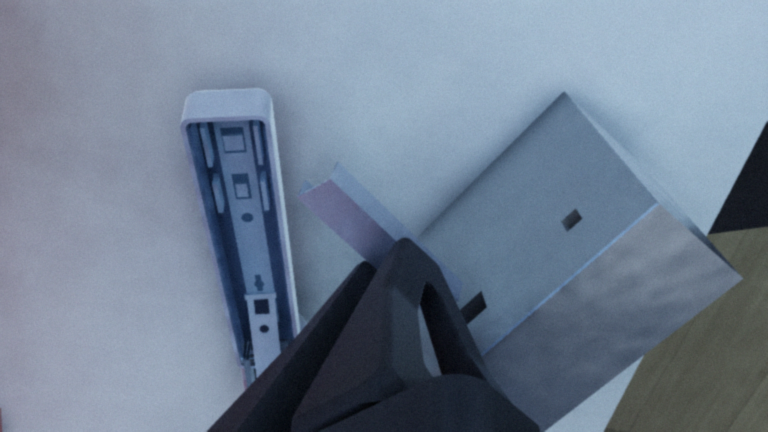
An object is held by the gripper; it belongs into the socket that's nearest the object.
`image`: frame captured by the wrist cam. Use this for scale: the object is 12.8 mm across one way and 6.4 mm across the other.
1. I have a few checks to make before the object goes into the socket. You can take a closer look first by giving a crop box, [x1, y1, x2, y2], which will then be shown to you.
[270, 120, 550, 400]
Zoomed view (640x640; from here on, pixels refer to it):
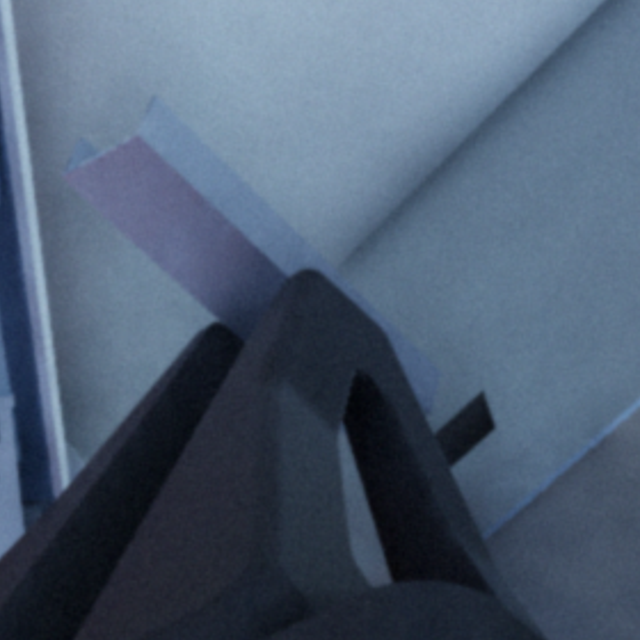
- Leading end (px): (395, 406)
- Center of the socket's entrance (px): (450, 443)
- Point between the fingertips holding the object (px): (292, 330)
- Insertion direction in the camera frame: [0.75, 0.52, 0.40]
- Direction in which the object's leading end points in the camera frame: [0.65, 0.63, 0.42]
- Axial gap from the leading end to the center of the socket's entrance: 9.6 mm
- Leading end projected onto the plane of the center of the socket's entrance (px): (450, 442)
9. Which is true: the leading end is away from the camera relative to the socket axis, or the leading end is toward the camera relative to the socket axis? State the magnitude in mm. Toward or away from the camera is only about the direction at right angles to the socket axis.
Away, 0.1 mm
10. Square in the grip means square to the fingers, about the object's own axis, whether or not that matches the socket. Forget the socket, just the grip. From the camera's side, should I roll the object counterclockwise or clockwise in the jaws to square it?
counterclockwise
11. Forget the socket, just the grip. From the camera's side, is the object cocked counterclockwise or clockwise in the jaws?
clockwise
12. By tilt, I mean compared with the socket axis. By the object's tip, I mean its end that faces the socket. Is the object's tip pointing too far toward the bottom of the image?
Yes
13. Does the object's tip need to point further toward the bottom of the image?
No
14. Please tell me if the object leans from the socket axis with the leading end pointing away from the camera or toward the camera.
Away
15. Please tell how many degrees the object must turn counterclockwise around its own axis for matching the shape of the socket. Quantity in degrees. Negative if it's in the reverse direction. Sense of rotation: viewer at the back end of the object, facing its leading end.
24
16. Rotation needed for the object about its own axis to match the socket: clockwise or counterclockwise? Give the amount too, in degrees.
Counterclockwise, 24°
